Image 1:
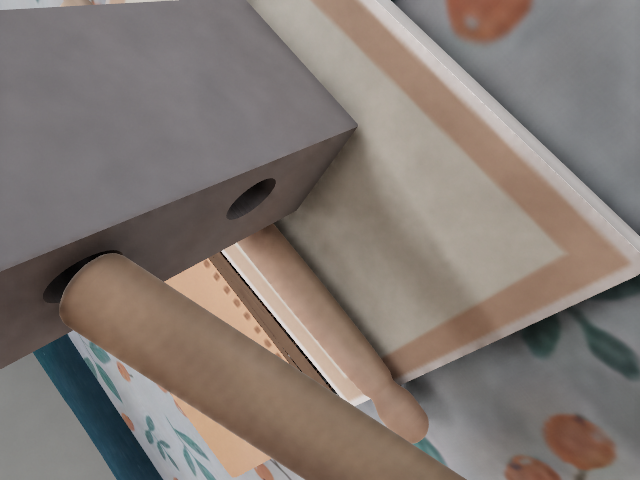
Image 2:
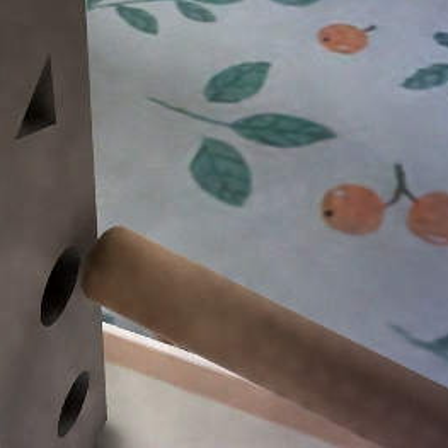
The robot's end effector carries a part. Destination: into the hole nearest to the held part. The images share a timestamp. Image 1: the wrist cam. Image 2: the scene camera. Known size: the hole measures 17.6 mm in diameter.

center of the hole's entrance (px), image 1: [85, 276]
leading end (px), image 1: [78, 278]
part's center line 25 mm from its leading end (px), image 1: [185, 347]
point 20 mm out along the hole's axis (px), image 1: [139, 350]
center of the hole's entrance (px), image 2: [60, 286]
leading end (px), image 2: [87, 253]
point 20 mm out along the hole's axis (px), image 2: [152, 320]
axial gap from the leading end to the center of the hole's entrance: 2.7 mm
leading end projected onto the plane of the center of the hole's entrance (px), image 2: [75, 249]
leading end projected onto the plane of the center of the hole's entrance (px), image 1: [70, 267]
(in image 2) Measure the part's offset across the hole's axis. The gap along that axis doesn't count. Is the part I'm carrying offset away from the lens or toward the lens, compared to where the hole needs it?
It's offset away from the lens.
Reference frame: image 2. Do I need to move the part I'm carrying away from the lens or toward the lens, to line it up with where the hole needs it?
I need to move it toward the lens.
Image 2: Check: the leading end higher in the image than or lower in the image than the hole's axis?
higher
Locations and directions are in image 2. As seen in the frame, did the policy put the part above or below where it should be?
Above
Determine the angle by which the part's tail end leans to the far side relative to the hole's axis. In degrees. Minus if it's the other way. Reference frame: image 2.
18
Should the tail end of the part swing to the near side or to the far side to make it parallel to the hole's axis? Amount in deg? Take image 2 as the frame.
18° to the near side
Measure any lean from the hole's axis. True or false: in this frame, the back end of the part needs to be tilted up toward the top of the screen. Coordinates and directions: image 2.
True
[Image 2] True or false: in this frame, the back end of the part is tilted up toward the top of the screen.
False
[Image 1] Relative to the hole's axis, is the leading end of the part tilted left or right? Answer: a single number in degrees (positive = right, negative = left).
-19
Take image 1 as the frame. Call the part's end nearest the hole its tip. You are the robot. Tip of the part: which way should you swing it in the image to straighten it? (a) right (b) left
a
